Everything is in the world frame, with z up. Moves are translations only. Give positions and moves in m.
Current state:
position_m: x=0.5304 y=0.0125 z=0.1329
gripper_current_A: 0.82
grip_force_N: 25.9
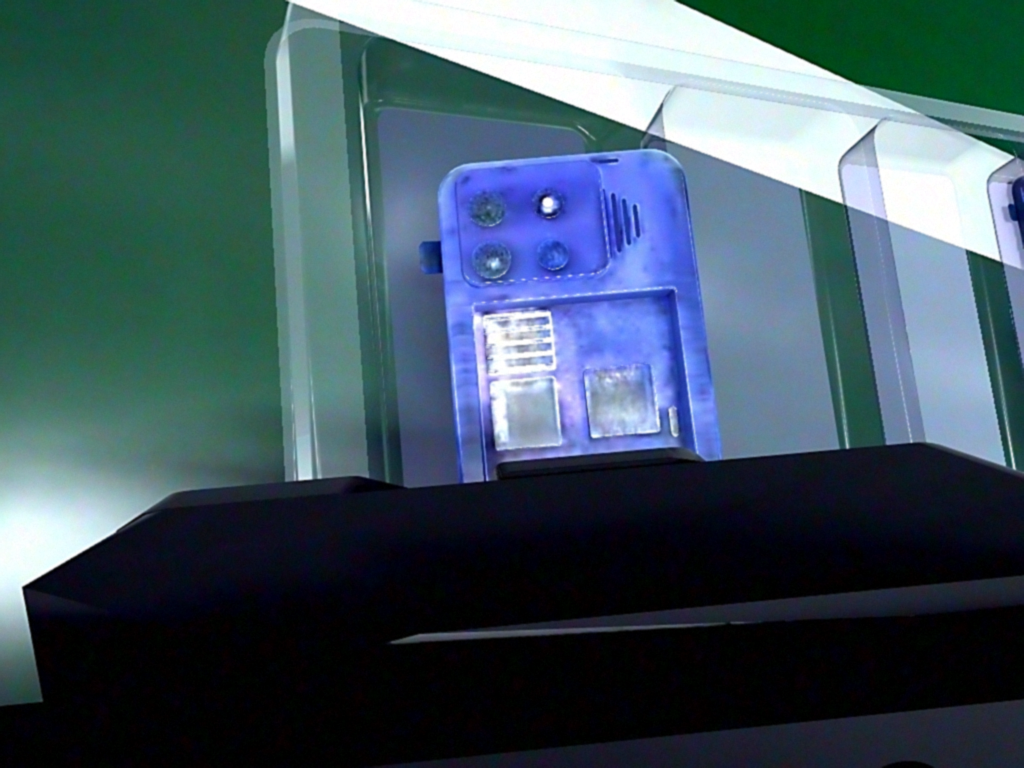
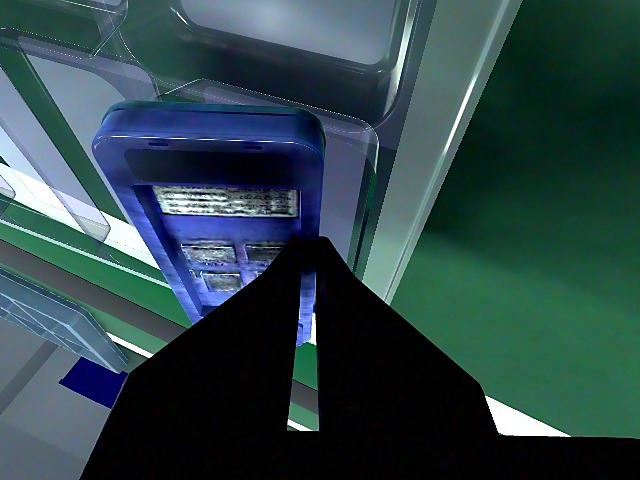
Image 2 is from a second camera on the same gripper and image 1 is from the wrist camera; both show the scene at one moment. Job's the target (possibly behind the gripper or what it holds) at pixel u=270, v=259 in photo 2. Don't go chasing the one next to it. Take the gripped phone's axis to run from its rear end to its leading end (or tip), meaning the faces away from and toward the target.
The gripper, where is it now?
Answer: x=0.5304 y=0.0125 z=0.1329

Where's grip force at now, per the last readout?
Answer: 25.9 N

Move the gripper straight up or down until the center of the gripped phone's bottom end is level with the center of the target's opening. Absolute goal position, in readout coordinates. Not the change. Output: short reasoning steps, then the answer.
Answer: Now at x=0.5304 y=0.0125 z=0.1329
Move by x=0.0000 y=0.0000 z=-0.0168
x: 0.5304 + 0.0000 = 0.5304
y: 0.0125 + 0.0000 = 0.0125
z: 0.1329 - 0.0168 = 0.1161
=> x=0.5304 y=0.0125 z=0.1161

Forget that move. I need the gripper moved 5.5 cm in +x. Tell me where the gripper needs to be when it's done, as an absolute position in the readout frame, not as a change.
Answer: x=0.5854 y=0.0125 z=0.1329
